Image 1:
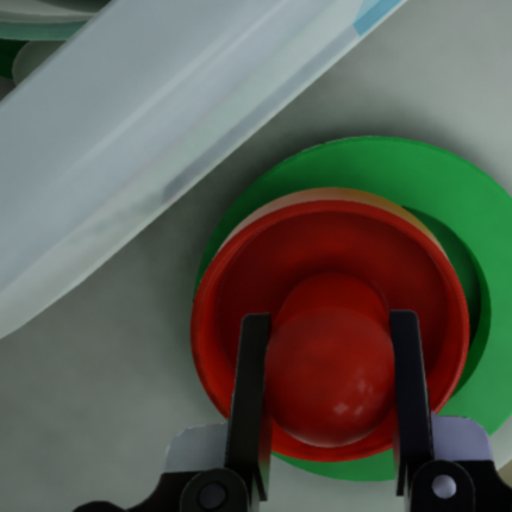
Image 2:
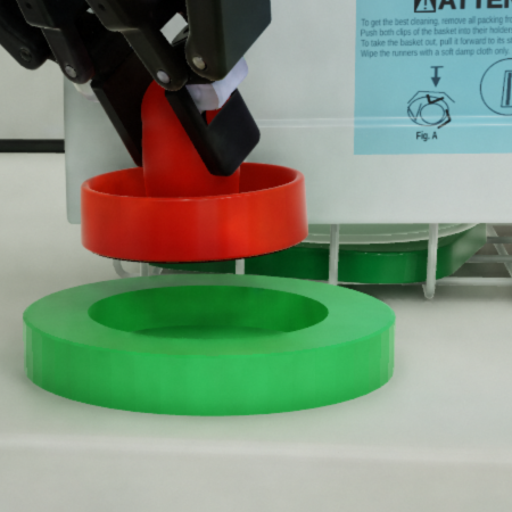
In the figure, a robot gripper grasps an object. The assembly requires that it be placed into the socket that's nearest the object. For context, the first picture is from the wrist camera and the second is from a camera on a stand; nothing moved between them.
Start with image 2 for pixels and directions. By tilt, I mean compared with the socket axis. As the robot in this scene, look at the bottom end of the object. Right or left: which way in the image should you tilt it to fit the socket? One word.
left
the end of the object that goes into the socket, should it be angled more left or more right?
left
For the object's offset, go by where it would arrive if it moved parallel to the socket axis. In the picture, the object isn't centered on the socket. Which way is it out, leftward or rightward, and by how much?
Leftward, 4.3 mm
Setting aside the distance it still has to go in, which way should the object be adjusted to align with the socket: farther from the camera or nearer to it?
Nearer
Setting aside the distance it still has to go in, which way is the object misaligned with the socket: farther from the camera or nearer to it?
Farther
